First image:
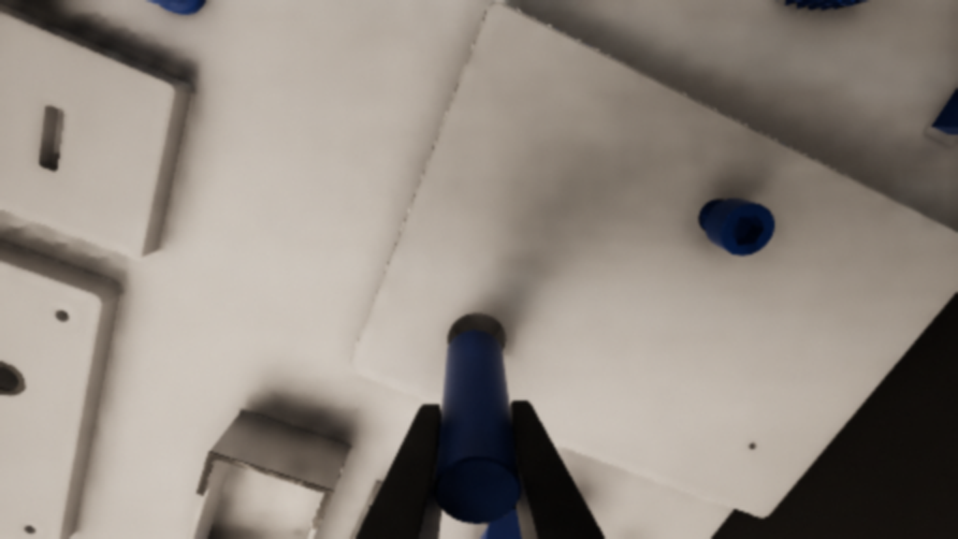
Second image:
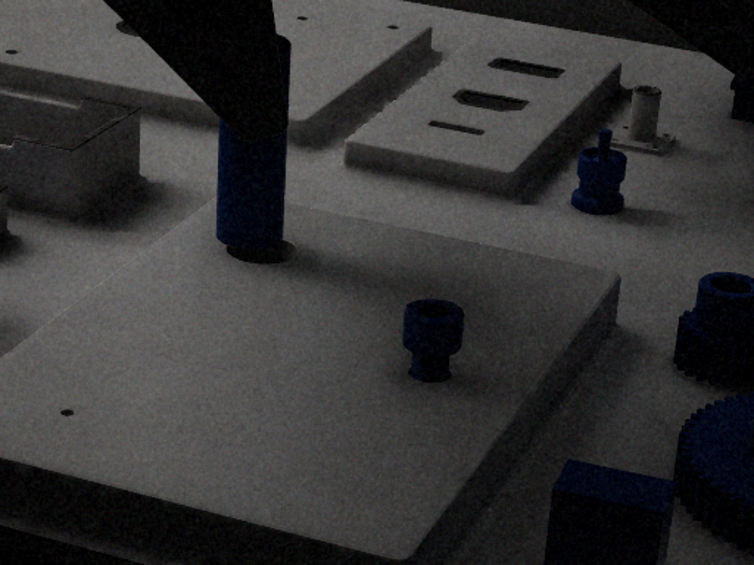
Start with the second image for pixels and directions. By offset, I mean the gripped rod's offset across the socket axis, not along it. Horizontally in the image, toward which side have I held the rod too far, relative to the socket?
The left.
